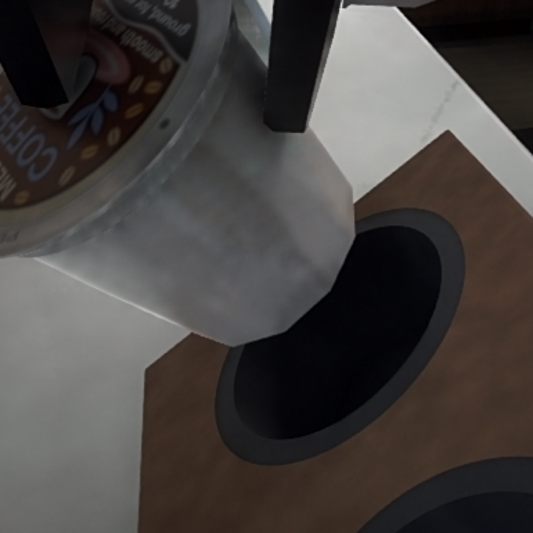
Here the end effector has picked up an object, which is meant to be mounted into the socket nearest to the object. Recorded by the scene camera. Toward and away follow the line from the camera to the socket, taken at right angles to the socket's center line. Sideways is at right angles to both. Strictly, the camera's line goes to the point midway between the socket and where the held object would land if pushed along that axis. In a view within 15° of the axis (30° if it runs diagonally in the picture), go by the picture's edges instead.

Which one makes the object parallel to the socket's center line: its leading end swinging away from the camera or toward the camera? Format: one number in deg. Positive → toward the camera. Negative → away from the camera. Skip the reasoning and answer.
19
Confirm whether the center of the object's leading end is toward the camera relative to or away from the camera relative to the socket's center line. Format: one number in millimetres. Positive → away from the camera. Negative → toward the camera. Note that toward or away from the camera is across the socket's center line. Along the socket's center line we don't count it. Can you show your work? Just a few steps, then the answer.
Leading end at (263, 245), socket at (332, 323)
Gap along the axis ≈ 18.2 mm
Pushed straight in, it lands at (328, 310)
Its miss has a component of 12.5 px away from the camera
Scale that way ≈ 2.95 px/mm
Offset = 12.5 / 2.95 = 4.2 mm
=> 4.2
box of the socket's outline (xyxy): [233, 226, 441, 439]
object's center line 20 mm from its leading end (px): (192, 185)
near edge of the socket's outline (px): (389, 381)
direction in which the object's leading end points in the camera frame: [0.48, 0.52, 0.71]
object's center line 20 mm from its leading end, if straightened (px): (184, 165)
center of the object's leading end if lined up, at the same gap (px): (266, 257)
